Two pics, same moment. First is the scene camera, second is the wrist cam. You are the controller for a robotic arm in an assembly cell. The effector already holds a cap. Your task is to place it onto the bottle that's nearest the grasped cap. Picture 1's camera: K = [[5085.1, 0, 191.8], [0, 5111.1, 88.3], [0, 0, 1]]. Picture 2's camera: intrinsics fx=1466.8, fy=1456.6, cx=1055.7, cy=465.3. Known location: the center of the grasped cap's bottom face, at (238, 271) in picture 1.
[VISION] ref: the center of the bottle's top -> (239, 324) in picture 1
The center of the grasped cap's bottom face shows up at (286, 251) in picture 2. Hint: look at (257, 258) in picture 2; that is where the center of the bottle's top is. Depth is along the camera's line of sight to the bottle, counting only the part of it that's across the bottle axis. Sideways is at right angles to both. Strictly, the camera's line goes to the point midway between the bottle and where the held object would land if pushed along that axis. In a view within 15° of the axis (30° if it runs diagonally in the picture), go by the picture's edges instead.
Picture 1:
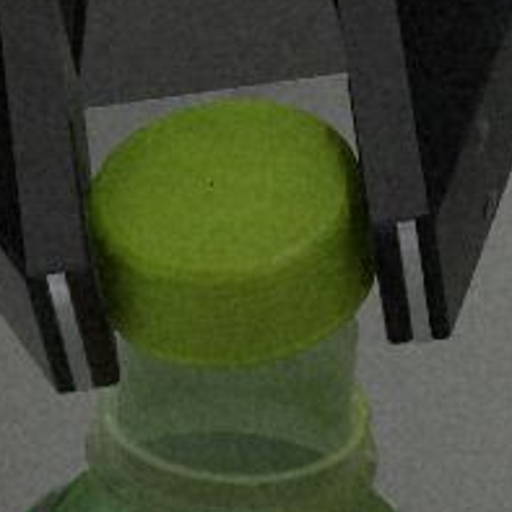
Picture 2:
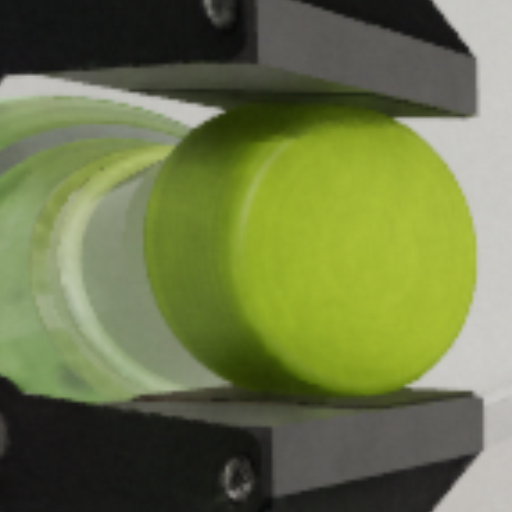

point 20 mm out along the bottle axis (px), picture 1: (250, 160)
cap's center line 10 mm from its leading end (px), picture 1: (224, 201)
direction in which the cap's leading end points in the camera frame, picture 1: [0.15, 0.76, 0.64]
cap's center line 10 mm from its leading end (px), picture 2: (353, 253)
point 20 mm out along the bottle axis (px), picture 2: (351, 219)
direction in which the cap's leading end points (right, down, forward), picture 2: [-0.90, -0.08, 0.43]
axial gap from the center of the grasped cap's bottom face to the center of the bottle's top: 6.5 mm
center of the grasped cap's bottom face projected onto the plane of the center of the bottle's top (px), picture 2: (257, 263)
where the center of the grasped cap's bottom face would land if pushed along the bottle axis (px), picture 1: (234, 323)
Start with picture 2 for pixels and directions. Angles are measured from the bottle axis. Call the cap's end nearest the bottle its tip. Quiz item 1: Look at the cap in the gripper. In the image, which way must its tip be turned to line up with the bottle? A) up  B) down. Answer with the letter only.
B
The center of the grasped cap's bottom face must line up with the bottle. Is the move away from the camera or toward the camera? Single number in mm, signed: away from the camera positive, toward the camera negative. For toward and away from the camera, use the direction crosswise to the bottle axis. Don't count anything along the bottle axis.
0.3
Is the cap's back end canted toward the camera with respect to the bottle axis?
no
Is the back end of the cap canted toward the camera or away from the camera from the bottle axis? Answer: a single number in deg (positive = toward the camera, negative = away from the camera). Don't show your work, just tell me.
-6
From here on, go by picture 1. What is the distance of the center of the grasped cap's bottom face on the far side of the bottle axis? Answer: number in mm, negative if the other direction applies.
0.0
